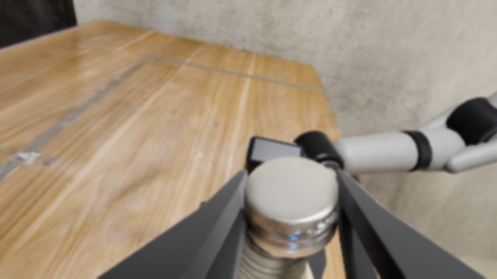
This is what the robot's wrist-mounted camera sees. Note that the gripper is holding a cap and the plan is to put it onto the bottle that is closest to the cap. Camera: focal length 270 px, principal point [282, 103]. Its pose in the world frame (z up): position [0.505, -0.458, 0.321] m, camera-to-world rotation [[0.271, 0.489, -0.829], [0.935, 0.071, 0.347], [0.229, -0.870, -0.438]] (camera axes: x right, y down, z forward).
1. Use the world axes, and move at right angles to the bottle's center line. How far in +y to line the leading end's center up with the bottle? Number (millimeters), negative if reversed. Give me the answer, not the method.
-2.6
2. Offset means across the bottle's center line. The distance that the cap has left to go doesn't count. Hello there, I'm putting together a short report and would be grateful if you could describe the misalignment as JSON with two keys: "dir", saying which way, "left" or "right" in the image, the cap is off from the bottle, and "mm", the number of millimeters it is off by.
{"dir": "right", "mm": 4.8}
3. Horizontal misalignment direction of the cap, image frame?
right
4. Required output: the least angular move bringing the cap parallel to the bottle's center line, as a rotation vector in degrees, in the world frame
[-13, 5, 0]
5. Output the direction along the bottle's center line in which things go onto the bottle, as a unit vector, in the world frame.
[0.00, 0.00, -1.00]
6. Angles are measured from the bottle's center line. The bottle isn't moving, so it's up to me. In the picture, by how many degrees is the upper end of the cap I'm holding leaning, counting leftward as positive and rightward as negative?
14°
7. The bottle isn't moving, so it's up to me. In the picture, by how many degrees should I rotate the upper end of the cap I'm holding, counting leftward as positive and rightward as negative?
-14°
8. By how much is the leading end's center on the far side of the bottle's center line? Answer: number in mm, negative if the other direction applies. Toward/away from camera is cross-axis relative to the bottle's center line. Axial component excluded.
-2.8
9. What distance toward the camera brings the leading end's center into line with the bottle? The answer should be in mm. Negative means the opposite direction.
-2.8
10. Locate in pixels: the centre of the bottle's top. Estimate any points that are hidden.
[277, 221]
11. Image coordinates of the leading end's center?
[291, 214]
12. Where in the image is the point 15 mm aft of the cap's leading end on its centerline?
[291, 187]
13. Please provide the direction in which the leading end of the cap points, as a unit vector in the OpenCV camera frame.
[0.01, 0.90, 0.43]
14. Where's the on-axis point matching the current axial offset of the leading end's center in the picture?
[282, 205]
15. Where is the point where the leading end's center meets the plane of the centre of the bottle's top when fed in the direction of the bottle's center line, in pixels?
[285, 230]
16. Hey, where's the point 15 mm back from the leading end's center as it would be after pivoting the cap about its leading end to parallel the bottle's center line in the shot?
[300, 188]
